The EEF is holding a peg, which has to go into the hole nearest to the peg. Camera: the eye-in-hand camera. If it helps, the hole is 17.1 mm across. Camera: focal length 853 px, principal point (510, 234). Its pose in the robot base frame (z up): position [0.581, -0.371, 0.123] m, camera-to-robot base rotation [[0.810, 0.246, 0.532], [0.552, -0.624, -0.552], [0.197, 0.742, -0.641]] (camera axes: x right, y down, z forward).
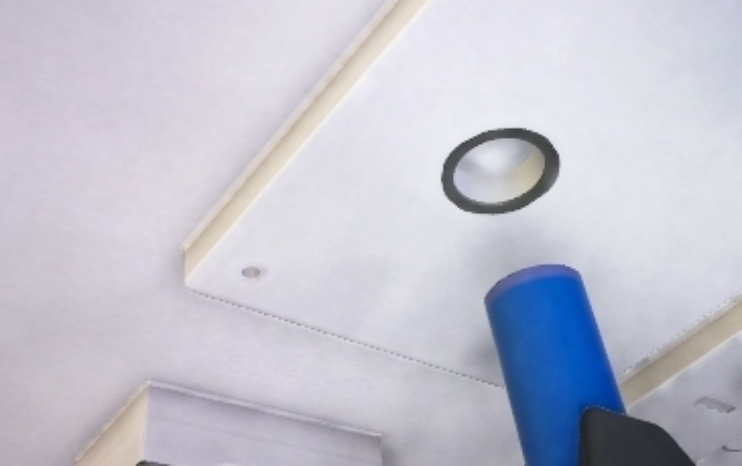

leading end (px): (532, 289)
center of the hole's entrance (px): (500, 173)
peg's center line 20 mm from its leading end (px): (567, 408)
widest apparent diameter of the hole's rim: 94 px
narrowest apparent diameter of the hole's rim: 66 px
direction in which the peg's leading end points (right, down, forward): [-0.24, -0.83, 0.51]
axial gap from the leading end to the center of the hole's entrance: 29.7 mm
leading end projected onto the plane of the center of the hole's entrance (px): (497, 158)
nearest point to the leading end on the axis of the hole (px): (535, 303)

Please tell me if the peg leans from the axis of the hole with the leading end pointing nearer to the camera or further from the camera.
nearer

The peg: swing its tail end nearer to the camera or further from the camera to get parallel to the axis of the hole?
nearer

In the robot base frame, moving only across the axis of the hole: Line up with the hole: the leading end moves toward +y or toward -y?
-y

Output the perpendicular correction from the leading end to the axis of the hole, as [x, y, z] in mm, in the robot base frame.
[2.6, -2.8, 0.0]

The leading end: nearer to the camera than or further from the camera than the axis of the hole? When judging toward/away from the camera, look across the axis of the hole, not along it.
nearer

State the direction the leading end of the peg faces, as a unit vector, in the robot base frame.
[-0.12, 0.10, -0.99]
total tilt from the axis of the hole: 9°
